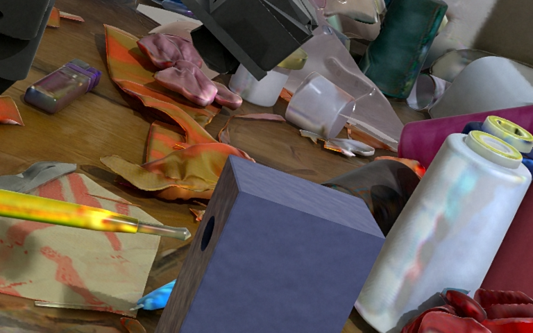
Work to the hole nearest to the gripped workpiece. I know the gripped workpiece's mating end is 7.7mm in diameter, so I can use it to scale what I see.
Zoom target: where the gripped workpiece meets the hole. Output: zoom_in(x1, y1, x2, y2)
zoom_in(100, 180, 230, 310)
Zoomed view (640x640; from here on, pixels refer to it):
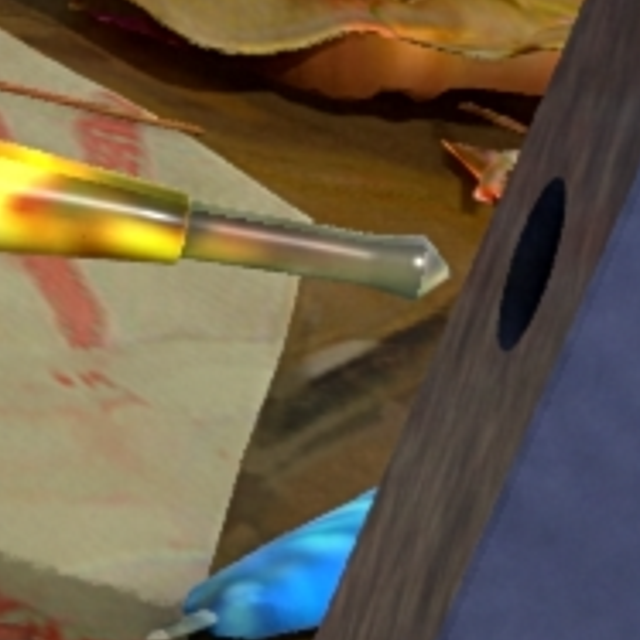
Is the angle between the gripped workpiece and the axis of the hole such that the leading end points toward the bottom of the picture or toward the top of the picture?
up
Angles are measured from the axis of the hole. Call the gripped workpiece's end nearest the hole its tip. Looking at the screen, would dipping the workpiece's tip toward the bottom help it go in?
Yes
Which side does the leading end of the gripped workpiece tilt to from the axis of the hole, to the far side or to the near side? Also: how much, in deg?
5 degrees to the near side
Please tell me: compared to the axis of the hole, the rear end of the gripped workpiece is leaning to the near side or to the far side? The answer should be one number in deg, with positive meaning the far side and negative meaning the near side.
5
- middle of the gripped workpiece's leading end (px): (453, 274)
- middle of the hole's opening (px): (531, 264)
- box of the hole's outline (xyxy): [497, 175, 566, 352]
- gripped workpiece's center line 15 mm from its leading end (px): (233, 237)
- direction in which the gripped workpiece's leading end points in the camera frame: [0.97, 0.18, 0.18]
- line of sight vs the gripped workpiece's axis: 83 degrees
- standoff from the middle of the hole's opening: 4.6 mm
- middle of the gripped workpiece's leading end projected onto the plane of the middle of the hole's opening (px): (516, 294)
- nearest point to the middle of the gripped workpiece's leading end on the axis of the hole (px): (468, 244)
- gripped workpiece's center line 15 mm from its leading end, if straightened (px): (243, 208)
